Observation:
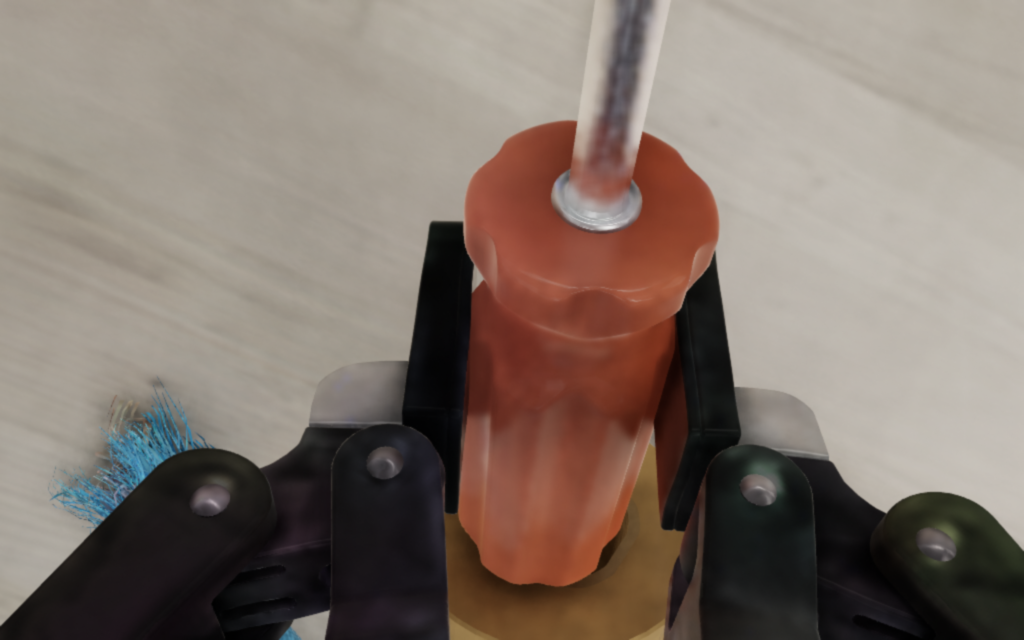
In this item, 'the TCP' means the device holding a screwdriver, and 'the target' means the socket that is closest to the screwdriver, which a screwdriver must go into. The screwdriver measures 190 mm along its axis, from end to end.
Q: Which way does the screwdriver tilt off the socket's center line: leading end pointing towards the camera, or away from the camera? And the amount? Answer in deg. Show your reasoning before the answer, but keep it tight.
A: If it were straight, the screwdriver would be seen about 39° from end-on
It's seen about 26° from end-on
Its tail end leans 39 - 26 = 13° towards the camera, so its leading end points away from the camera
Answer: away, 13°

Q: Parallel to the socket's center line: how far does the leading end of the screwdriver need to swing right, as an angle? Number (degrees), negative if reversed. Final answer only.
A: 0

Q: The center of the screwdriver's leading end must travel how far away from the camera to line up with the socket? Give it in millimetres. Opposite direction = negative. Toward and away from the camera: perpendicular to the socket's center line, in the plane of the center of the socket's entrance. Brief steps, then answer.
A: Leading end at (538, 519), socket at (550, 512)
Gap along the axis ≈ 5.6 mm
Pushed straight in, it lands at (535, 538)
Its miss has a component of 28.3 px towards the camera
Scale that way ≈ 4.15 px/mm
Offset = 28.3 / 4.15 = 6.8 mm
Answer: 6.8
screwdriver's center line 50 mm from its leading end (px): (565, 368)
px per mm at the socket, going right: 5.2
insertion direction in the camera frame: [-0.10, 0.76, 0.64]
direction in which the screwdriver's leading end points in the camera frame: [-0.05, 0.60, 0.80]
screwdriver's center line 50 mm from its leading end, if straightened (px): (577, 312)
